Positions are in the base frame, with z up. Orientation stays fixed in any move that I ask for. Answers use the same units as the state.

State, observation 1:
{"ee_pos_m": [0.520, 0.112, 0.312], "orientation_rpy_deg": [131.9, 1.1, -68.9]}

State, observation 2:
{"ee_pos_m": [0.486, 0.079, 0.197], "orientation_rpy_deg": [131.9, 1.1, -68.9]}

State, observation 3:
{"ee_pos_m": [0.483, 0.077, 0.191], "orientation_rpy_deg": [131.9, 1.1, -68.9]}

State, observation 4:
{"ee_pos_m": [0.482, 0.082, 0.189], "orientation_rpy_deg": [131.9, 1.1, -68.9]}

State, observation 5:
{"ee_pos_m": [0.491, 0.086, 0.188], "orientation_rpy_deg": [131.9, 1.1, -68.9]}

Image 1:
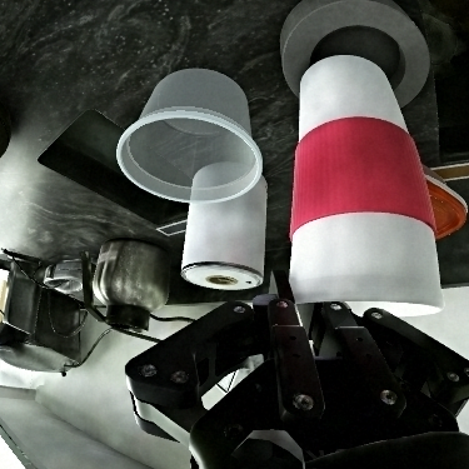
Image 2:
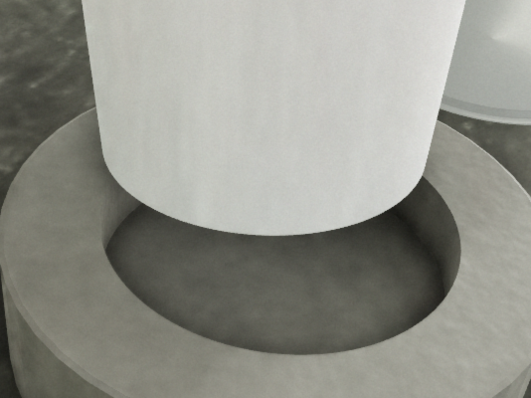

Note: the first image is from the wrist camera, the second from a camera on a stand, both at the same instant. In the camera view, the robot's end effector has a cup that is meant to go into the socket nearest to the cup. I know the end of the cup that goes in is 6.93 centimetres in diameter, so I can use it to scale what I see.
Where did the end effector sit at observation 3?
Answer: [0.483, 0.077, 0.191]
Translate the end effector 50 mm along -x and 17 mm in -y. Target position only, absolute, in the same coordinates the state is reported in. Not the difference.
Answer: [0.441, 0.069, 0.188]
